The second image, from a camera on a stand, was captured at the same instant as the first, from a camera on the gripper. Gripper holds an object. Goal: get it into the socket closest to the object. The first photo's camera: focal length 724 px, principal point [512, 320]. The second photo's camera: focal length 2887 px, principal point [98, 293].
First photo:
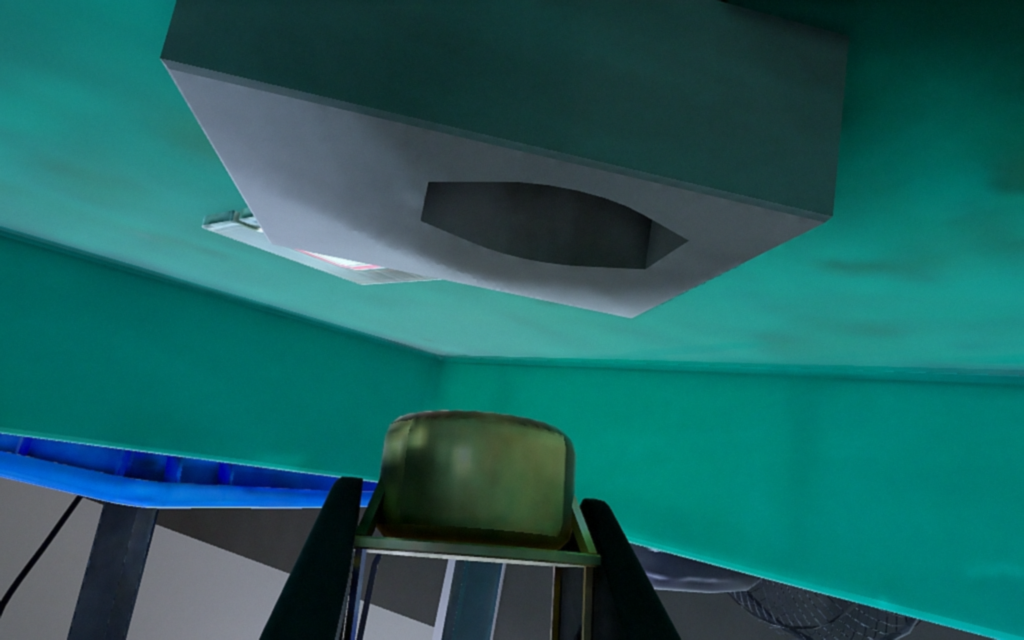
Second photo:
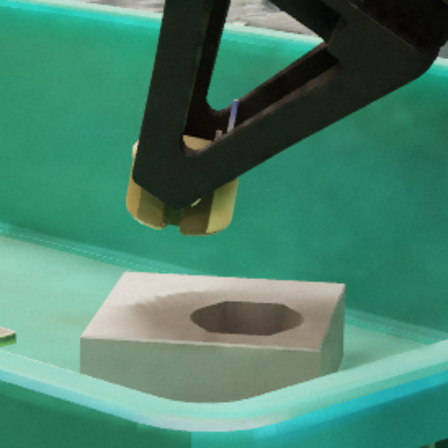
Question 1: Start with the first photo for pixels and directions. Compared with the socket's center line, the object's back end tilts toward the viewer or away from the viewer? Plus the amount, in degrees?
9° toward
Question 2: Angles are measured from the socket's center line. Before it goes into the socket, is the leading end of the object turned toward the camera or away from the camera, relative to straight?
away
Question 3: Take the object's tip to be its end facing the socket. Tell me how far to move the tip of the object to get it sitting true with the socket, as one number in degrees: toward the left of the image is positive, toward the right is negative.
-5°
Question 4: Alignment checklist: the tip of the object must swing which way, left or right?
right
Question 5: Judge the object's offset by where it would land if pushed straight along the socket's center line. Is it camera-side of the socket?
No.
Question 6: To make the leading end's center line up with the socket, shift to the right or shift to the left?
Right
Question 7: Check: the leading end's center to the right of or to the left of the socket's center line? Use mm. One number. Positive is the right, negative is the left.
-4.2
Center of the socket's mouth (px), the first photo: [547, 230]
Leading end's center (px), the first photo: [480, 426]
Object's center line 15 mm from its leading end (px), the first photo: [470, 538]
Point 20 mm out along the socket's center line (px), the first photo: [519, 393]
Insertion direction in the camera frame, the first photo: [0.17, -0.97, 0.19]
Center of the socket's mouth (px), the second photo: [246, 318]
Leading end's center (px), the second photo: [176, 220]
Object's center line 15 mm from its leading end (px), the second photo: [186, 164]
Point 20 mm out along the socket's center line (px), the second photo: [248, 240]
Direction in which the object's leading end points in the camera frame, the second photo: [-0.16, 0.92, 0.35]
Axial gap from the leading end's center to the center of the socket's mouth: 23.7 mm
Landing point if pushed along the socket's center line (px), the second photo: [175, 312]
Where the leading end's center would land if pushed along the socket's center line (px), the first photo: [509, 263]
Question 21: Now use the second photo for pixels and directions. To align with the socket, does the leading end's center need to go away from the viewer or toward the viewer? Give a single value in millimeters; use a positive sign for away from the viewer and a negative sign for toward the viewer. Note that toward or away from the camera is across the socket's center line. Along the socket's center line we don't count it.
-4.1
